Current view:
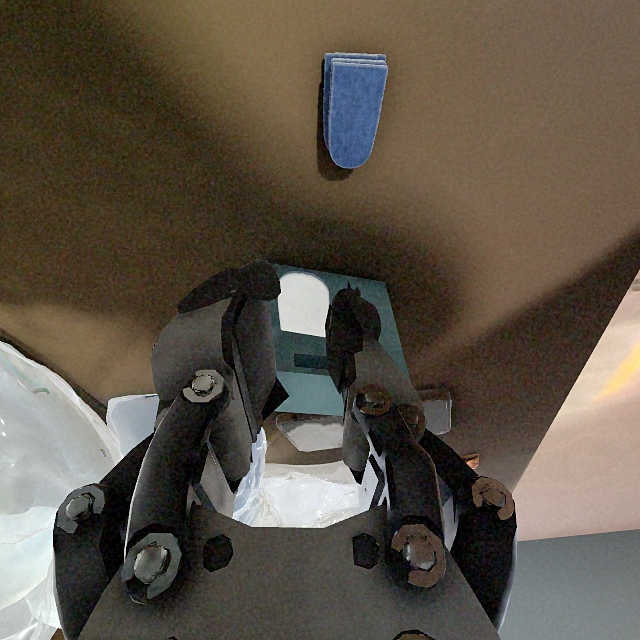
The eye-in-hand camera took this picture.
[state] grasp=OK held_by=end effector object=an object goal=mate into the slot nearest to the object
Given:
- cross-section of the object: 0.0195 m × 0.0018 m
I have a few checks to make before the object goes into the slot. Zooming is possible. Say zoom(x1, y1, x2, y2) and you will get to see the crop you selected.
zoom(170, 180, 380, 390)
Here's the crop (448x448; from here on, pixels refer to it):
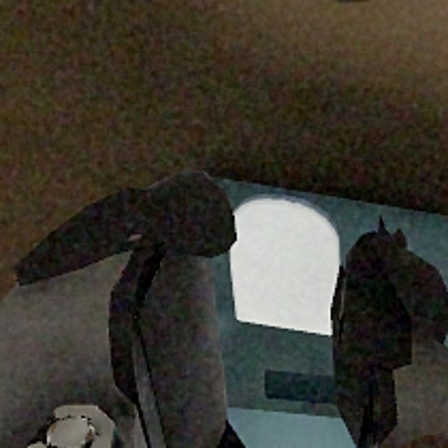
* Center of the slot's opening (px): (320, 389)
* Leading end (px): (287, 325)
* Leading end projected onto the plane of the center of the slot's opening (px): (261, 395)

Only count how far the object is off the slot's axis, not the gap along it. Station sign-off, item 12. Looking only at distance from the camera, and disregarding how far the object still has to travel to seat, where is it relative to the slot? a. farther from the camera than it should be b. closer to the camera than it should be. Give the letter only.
b

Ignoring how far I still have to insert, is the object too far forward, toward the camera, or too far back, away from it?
It's too far forward.
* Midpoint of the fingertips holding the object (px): (285, 266)
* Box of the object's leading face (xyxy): [236, 313, 338, 337]
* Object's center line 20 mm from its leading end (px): (285, 264)
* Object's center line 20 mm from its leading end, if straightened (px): (313, 252)
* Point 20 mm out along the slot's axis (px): (346, 333)

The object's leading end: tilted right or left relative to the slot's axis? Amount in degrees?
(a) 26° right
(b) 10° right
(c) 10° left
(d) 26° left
b

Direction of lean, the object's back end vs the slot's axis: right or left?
Left

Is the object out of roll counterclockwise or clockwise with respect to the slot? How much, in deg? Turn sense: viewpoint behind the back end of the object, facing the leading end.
Clockwise, 12°

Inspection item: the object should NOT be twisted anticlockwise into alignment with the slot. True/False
False

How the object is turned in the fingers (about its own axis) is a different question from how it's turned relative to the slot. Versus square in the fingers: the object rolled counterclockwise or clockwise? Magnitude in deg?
Clockwise, 11°
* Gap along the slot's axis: 24.5 mm
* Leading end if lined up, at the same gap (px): (352, 320)

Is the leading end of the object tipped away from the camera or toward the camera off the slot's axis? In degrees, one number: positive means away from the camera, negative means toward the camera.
+13

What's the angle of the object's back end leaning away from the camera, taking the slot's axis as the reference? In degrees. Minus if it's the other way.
-13
